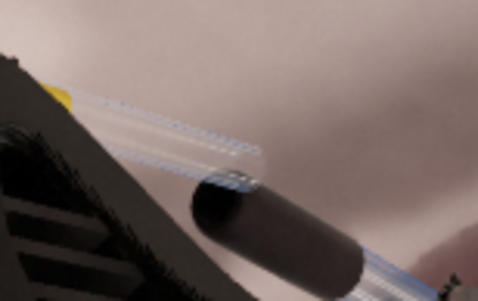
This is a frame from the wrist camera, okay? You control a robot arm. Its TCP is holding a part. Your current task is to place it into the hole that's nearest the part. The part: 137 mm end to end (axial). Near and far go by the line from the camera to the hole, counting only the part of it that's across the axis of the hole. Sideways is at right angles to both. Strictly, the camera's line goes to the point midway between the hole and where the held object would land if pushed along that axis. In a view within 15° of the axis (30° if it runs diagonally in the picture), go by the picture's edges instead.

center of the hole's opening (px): (216, 200)
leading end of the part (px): (249, 169)
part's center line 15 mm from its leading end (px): (162, 143)
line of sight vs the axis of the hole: 44°
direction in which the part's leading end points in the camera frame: [0.66, 0.18, 0.73]
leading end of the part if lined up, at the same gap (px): (204, 193)
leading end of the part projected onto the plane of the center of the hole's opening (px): (261, 176)
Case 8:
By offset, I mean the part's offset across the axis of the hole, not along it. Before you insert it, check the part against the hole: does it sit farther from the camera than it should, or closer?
Closer
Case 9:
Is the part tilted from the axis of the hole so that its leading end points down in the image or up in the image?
up
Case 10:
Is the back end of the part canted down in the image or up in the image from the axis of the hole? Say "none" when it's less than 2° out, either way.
down
